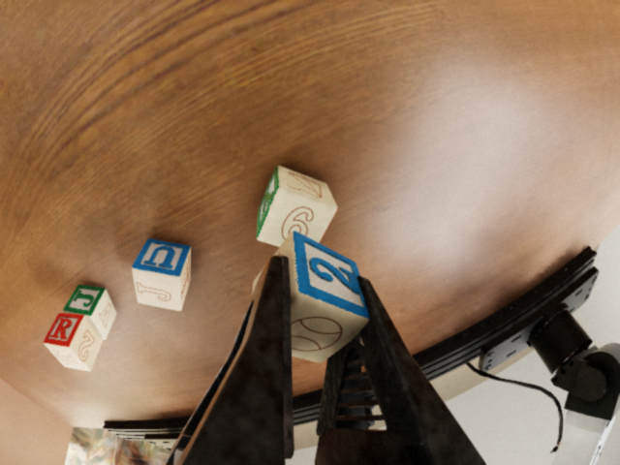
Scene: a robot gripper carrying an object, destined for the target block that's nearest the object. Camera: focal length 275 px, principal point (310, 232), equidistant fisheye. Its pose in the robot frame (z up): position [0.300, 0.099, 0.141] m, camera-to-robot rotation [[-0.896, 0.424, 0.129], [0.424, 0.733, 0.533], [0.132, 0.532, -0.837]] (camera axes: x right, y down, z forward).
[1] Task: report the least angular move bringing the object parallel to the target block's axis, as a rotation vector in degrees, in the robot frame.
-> [1, -2, 0]

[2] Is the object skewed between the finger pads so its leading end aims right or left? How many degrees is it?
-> 0°

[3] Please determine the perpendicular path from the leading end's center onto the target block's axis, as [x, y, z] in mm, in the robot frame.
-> [-2.1, -5.0, 0.0]

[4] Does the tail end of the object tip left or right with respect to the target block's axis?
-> left

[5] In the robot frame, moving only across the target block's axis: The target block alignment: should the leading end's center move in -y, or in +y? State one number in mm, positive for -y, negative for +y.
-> 5

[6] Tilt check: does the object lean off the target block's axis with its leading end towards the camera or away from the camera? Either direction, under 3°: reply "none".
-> none

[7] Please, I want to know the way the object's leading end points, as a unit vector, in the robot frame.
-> [-0.04, -0.02, -1.00]

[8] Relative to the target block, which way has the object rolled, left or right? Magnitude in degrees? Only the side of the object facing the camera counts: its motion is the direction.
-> 11° right

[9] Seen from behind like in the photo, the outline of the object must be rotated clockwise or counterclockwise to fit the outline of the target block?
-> counterclockwise

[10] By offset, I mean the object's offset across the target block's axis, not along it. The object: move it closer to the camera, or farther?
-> Closer

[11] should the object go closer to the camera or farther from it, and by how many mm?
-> closer to the camera, 5 mm

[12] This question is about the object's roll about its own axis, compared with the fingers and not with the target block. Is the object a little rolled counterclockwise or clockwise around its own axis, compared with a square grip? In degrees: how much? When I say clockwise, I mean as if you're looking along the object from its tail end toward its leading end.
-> 12° clockwise

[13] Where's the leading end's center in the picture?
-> (303, 271)

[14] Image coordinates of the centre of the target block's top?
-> (296, 224)

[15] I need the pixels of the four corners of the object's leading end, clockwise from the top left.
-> (292, 227), (357, 261), (312, 305), (251, 281)

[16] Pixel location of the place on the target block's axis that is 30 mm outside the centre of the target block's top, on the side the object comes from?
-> (303, 265)

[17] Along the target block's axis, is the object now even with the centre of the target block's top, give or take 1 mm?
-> no

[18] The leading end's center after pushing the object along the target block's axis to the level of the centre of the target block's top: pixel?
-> (297, 234)
